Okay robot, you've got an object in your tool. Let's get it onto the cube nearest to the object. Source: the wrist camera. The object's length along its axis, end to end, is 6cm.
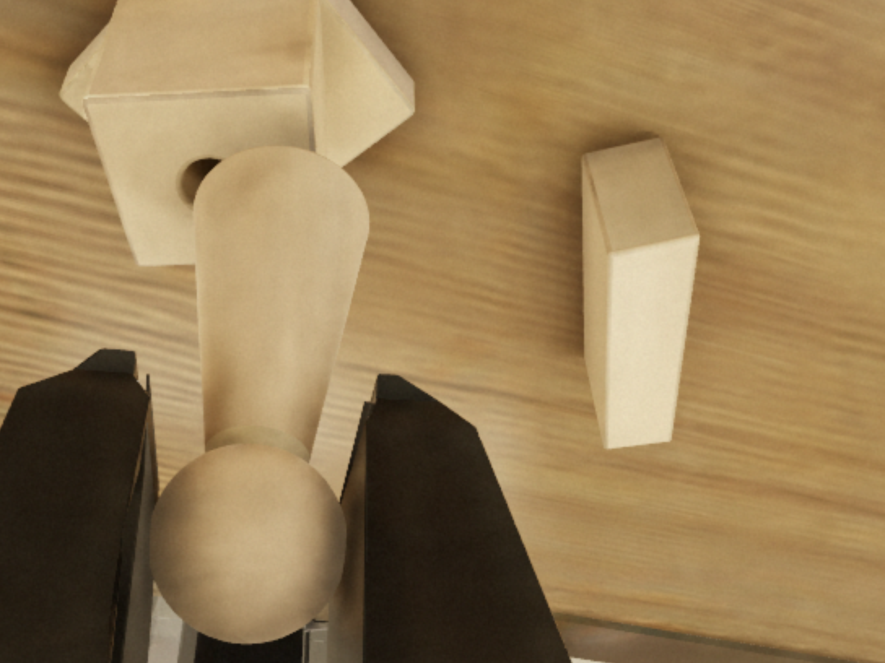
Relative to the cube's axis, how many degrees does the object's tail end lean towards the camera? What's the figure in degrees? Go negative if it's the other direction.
-1
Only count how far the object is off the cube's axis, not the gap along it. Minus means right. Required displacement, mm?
10.3 mm
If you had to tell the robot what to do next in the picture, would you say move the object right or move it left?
I'd say move it left.
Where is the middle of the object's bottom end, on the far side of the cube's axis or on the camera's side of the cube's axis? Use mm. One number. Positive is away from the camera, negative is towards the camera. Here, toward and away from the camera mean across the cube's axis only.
-2.7
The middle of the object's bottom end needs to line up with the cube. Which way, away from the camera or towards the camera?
Away
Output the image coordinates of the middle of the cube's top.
(212, 187)
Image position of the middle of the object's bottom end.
(281, 221)
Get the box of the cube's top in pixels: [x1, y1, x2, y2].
[77, 85, 324, 268]
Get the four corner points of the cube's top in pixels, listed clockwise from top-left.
(77, 98), (311, 85), (324, 261), (134, 268)
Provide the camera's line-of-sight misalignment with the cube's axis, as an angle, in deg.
37°
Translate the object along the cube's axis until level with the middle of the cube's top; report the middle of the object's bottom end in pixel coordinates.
(284, 183)
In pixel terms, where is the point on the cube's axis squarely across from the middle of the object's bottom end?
(206, 225)
